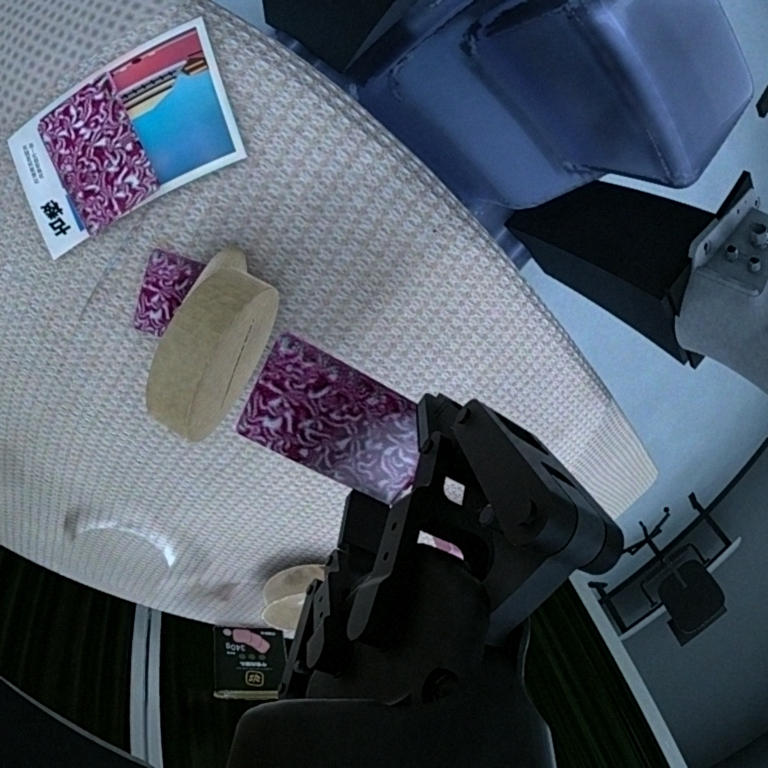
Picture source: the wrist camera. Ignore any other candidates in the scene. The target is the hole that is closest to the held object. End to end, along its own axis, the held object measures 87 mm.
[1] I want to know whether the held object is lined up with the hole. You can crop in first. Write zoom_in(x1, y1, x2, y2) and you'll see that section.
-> zoom_in(120, 140, 510, 530)
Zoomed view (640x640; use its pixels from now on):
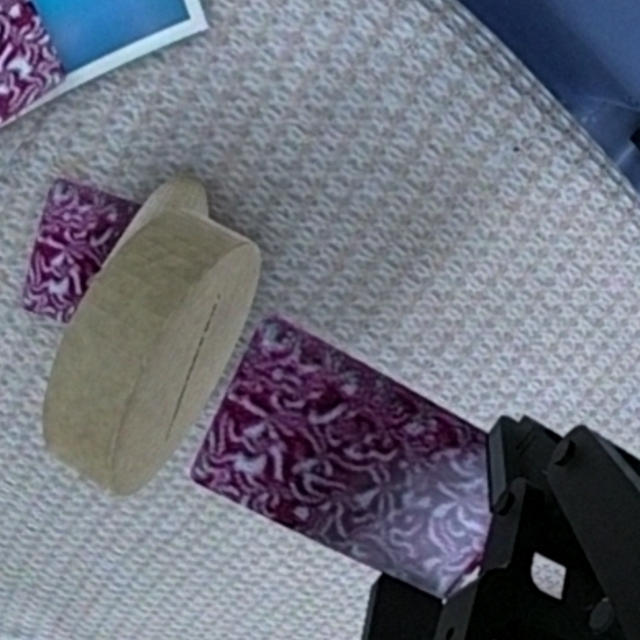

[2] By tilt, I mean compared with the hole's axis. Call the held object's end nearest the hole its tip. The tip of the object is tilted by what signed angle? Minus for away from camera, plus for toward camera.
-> +6°

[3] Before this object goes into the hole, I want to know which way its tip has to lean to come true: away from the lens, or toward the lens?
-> Away from the lens

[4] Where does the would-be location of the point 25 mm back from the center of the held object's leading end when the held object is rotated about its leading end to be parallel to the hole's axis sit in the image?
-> [304, 445]

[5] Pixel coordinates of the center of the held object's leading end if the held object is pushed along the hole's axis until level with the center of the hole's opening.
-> [158, 364]

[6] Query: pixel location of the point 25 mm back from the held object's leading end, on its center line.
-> [304, 445]

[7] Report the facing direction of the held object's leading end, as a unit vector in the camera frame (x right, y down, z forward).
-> [-0.85, -0.47, -0.22]

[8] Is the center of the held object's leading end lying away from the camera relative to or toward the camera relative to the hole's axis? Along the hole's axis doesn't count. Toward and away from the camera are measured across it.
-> Toward

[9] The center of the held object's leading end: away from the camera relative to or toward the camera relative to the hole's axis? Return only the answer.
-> Toward

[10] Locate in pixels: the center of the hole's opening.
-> [190, 372]
